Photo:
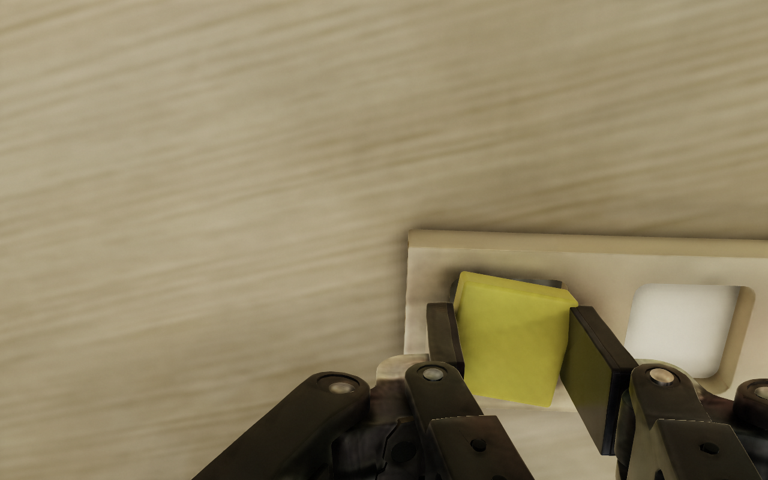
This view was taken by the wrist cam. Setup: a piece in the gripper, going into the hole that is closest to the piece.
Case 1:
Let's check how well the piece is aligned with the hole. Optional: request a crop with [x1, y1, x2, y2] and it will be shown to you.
[370, 200, 650, 480]
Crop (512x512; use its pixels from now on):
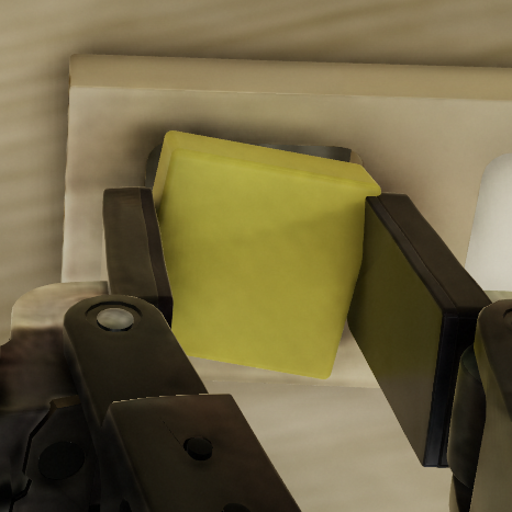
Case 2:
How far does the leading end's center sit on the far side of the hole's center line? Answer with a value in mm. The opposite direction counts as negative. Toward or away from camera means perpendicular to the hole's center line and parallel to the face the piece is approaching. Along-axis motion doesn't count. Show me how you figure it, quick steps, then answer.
Leading end at (241, 240), hole at (246, 246)
Gap along the axis ≈ 6.0 mm
Pushed straight in, it lands at (236, 221)
Its miss has a component of 26.5 px toward the camera
Scale that way ≈ 5.46 px/mm
Offset = 26.5 / 5.46 = 4.9 mm
Answer: -4.9
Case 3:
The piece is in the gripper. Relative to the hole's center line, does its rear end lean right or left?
Right
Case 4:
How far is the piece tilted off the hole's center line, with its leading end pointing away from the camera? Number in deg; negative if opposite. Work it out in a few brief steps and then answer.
Leading end at (241, 240)
10 mm back along its center line: (253, 267)
If it were straight, that would be at (250, 276)
The difference has a component of 8.3 px toward the camera
At about 5.9 px/mm, that's 8.3 / 5.9 = 1.4 mm
Its rear end leans asin(1.4 / 10) = 8° that way, so its leading end points away from the camera
Answer: 8
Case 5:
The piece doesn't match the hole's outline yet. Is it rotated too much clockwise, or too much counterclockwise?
It's rotated too much clockwise.
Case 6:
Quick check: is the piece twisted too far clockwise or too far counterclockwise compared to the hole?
clockwise
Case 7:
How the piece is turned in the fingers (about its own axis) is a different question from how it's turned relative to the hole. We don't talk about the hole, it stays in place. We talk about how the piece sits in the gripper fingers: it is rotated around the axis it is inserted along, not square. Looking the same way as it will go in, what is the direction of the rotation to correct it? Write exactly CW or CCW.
CCW
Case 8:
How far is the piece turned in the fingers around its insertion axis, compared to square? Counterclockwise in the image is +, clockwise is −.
-10°
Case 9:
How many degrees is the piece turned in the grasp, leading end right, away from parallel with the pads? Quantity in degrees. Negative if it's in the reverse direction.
0
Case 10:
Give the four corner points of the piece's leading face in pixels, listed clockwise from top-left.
(165, 127), (364, 163), (313, 349), (123, 315)
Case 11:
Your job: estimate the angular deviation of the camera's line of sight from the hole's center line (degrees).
32 deg
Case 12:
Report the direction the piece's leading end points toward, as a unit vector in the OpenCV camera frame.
[0.01, -0.24, 0.97]
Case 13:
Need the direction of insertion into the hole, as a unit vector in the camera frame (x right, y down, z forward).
[0.04, -0.39, 0.92]
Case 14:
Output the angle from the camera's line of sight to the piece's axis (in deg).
24 deg
